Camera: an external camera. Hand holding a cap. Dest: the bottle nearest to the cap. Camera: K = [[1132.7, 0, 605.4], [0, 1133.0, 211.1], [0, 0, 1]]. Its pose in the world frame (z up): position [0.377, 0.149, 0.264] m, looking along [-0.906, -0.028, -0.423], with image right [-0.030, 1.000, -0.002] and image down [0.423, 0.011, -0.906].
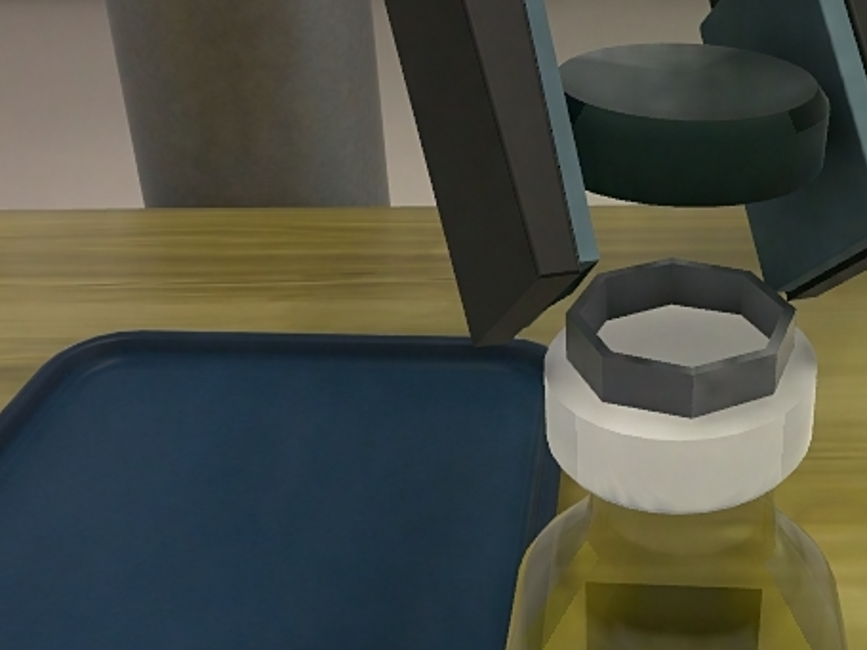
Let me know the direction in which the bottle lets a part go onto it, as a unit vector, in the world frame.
[0.00, 0.00, -1.00]

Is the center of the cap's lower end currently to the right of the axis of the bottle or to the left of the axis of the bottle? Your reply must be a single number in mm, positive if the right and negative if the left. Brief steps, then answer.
Bottom at [679, 154], bottle at [681, 311]
Gap along the axis ≈ 19.0 mm
Pushed straight on, it lands at [675, 303]
Its miss has a component of 6.2 px to the left
Scale that way ≈ 8.5 px/mm
Offset = 6.2 / 8.5 = 0.7 mm
Final answer: -0.7

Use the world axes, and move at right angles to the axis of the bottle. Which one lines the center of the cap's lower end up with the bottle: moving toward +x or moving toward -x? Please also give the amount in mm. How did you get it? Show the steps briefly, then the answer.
Move to the right ≈ 0.7 mm, along [0.04, 1.00, 0.00]
Move away from the viewer ≈ -1.8 mm, along [-1.00, 0.04, 0.00]
x: 0.7 × 0.04 + -1.8 × -1.0 = 1.8 mm
Final answer: 1.8 mm +x

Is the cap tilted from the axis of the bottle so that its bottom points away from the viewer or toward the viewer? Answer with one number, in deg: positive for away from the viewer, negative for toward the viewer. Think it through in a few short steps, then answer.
If it were straight, the cap would be seen about 68° from end-on
It's seen about 69° from end-on
Its top leans 69 - 68 = 1° away from the viewer, so its bottom points toward the viewer
Final answer: -1

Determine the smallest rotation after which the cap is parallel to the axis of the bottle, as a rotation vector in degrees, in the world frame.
[3, 1, 0]

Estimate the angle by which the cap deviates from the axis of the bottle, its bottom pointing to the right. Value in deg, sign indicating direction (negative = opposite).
-3

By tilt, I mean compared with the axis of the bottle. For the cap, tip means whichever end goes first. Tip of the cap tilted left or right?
Left

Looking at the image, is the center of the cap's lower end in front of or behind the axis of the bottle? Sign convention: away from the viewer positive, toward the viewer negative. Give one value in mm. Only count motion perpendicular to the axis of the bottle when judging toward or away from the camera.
1.8

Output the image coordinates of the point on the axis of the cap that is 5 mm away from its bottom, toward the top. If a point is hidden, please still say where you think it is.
[683, 112]

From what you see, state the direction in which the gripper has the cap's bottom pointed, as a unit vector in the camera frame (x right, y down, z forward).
[-0.06, 0.91, 0.41]

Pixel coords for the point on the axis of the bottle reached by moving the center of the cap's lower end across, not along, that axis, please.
[685, 161]

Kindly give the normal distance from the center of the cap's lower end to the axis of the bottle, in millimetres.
1.9
